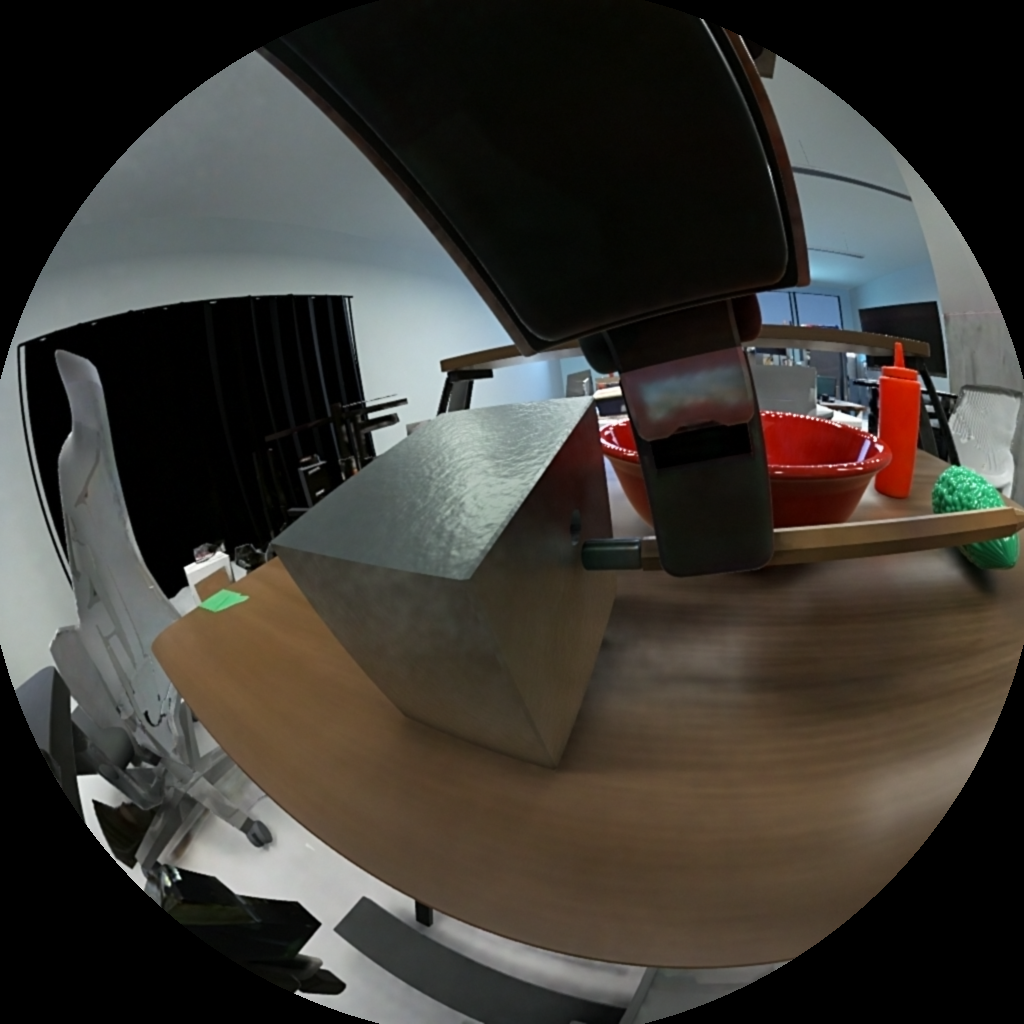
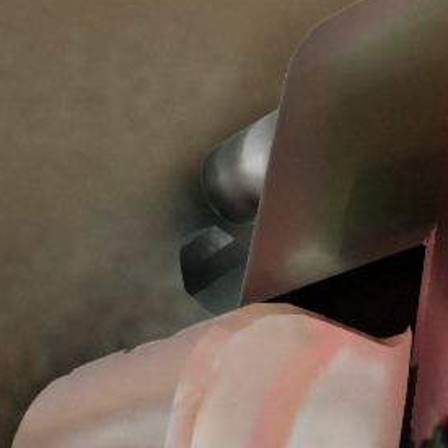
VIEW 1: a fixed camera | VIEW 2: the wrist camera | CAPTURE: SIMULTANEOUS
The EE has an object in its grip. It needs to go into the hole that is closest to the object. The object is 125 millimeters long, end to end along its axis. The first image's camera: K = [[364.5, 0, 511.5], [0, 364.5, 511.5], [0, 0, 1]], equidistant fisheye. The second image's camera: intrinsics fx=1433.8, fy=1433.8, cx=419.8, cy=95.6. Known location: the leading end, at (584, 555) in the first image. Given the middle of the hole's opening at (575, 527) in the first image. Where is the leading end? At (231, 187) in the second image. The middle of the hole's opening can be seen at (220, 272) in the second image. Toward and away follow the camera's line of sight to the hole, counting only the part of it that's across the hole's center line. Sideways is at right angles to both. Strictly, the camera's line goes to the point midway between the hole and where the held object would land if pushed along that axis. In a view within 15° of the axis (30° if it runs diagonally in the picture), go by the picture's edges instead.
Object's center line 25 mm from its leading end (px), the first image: (701, 551)
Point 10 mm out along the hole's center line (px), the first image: (622, 529)
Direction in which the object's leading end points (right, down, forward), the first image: [-0.87, 0.07, 0.49]
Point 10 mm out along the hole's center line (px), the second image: (303, 218)
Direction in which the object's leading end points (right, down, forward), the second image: [-0.68, 0.38, 0.63]
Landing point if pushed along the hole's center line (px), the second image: (221, 194)
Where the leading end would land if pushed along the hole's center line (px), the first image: (579, 554)
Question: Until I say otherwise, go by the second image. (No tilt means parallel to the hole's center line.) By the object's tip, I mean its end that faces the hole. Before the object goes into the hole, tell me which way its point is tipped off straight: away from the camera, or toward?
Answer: Away
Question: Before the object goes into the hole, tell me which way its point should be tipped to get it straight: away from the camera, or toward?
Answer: Toward
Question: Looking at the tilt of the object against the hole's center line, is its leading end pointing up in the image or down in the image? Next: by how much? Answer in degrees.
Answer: 4° up
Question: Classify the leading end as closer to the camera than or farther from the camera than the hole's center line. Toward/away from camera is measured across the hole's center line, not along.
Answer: Farther
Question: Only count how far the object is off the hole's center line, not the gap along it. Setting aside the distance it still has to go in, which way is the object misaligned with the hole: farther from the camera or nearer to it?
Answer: Farther
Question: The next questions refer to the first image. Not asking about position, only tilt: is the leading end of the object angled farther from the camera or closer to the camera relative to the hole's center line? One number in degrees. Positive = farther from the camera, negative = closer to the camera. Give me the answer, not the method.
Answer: +3
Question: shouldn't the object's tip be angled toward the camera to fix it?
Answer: yes
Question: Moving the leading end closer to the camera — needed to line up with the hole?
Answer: Yes
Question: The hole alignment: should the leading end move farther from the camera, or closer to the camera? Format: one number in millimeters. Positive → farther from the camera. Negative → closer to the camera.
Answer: -4
